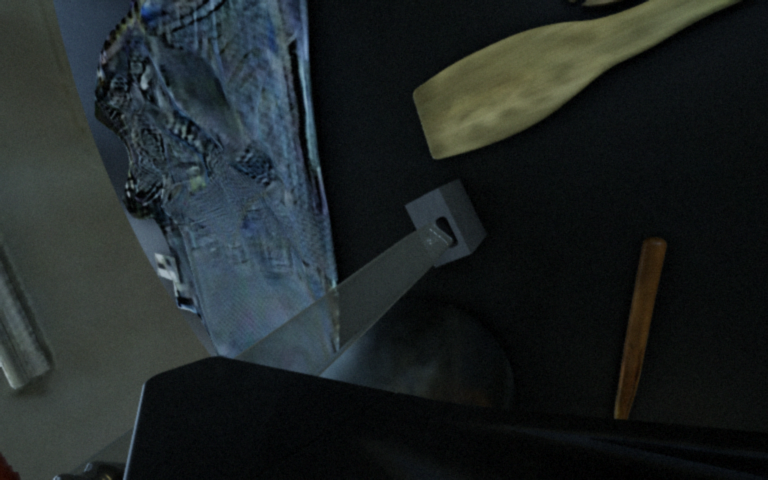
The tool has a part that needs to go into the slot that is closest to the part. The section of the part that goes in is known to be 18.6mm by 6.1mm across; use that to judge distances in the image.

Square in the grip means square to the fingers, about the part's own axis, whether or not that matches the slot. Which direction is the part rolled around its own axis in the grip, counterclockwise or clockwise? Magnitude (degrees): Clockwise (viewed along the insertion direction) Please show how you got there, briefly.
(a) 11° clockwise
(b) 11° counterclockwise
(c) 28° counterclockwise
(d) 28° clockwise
Across its leading end, its midline runs from (428, 224) to (452, 243)
Square in the fingers, that would run from (425, 230) to (455, 236)
So it's rolled about 28° clockwise
So: d
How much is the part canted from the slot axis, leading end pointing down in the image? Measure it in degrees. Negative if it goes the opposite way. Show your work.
Leading end at (440, 233)
50 mm back along its center line: (410, 257)
If it were straight, that would be at (403, 262)
The difference has a component of 6.5 px up in the image
At about 2.07 px/mm, that's 6.5 / 2.07 = 3.1 mm
Its rear end leans asin(3.1 / 50) = 4° that way, so its leading end points down in the image
So: 4
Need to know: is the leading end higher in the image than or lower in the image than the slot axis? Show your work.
Leading end at (440, 233), slot at (446, 232)
Gap along the axis ≈ 8.8 mm
Pushed straight in, it lands at (444, 229)
Its miss has a component of 2.2 px up in the image
Scale that way ≈ 1.6 px/mm
Offset = 2.2 / 1.6 = 1.4 mm
So: Higher
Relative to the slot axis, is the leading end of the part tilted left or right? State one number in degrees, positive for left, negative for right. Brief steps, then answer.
Leading end at (440, 233)
50 mm back along its center line: (410, 257)
If it were straight, that would be at (403, 262)
The difference has a component of 6.8 px right
At about 2.06 px/mm, that's 6.8 / 2.06 = 3.3 mm
Its rear end leans asin(3.3 / 50) = 4° that way, so its leading end points left
So: 4
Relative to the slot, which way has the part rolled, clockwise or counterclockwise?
Counterclockwise
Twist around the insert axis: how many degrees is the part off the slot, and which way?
27°, counterclockwise
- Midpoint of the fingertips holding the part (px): (193, 414)
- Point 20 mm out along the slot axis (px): (435, 241)
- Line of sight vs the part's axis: 20°
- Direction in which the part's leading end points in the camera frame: [0.41, -0.23, 0.88]
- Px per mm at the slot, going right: 1.6
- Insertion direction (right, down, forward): [0.47, -0.28, 0.84]
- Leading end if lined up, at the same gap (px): (442, 236)
